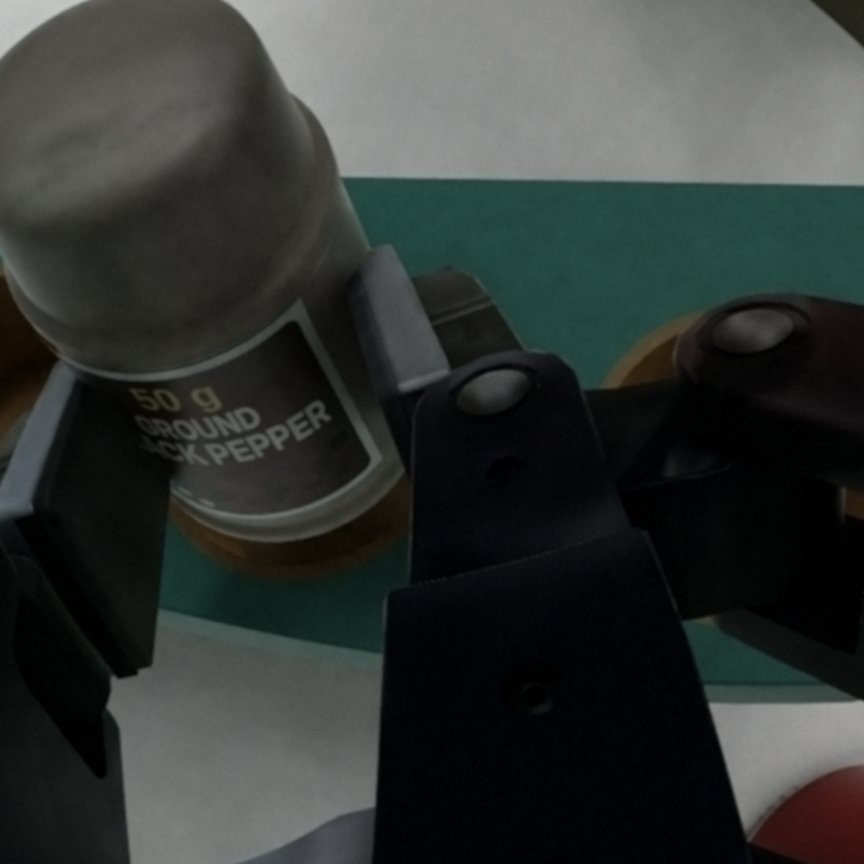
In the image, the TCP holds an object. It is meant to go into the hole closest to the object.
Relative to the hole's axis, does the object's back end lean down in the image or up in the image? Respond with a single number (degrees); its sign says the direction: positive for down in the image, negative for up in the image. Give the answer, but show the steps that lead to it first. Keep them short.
Leading end at (284, 405)
50 mm back along its center line: (167, 204)
If it were straight, that would be at (159, 219)
The difference has a component of 14.1 px up in the image
At about 7.52 px/mm, that's 14.1 / 7.52 = 1.9 mm
Its back end leans asin(1.9 / 50) = 2° that way, so its leading end points down in the image
Answer: -2
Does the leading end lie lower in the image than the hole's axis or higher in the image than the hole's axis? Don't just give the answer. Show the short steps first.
Leading end at (284, 405), hole at (298, 426)
Gap along the axis ≈ 16.5 mm
Pushed straight in, it lands at (310, 442)
Its miss has a component of 17.6 px down in the image
Scale that way ≈ 5.39 px/mm
Offset = 17.6 / 5.39 = 3.3 mm
Answer: lower
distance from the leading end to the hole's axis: 3.8 mm
